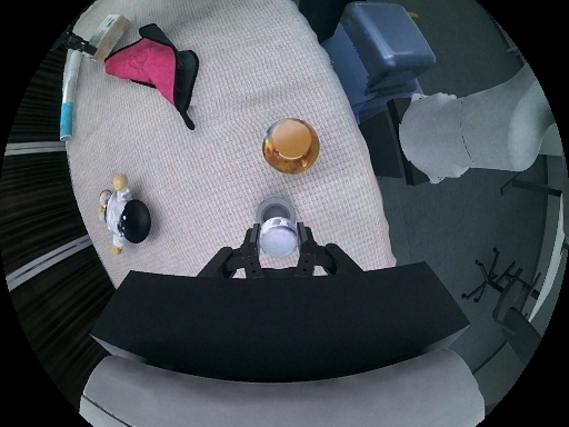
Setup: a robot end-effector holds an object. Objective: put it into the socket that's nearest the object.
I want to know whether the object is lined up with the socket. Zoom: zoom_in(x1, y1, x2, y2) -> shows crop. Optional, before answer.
zoom_in(220, 170, 340, 290)
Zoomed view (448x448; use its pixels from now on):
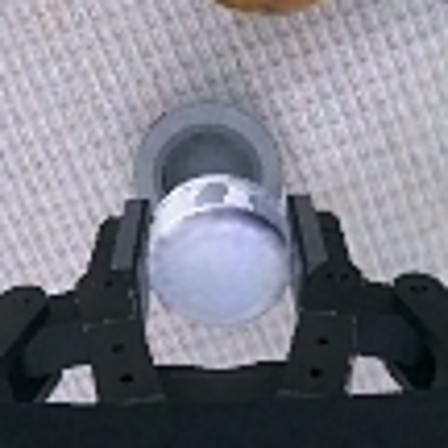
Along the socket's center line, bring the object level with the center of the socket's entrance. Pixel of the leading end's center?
(222, 150)
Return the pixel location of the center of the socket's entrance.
(208, 177)
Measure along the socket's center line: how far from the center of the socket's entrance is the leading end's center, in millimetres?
Unclear when looking along the axis: about 108 to 142 mm. A side view would help.
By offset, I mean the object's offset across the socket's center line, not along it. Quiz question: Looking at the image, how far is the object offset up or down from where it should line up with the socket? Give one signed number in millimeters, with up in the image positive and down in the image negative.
+12.4 mm
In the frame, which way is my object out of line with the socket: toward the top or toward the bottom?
top
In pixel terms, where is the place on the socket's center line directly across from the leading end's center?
(197, 277)
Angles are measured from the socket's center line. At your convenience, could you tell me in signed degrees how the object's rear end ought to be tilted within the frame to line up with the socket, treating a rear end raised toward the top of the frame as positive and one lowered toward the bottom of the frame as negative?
+13°
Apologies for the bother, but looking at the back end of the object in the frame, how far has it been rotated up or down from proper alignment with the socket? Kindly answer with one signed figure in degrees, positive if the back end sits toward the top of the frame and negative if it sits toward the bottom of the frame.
-13°
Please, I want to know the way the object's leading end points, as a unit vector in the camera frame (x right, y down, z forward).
[-0.01, -0.43, 0.90]
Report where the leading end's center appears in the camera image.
(220, 237)
